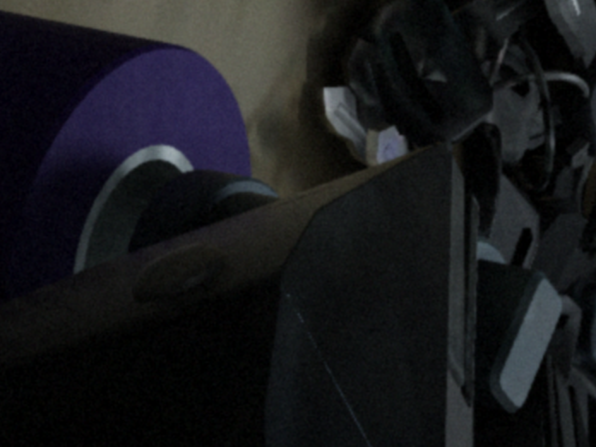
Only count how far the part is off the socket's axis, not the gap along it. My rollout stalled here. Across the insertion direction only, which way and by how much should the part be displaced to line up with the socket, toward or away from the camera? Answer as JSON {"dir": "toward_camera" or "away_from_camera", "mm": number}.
{"dir": "away_from_camera", "mm": 3.3}

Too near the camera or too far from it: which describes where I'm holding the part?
Too near the camera.

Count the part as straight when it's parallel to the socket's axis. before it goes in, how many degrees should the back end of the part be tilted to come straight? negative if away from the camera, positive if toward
-11°

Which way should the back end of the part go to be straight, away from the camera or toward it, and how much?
Away from the camera, 11 degrees.

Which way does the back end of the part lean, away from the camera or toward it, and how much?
Toward the camera, 11 degrees.
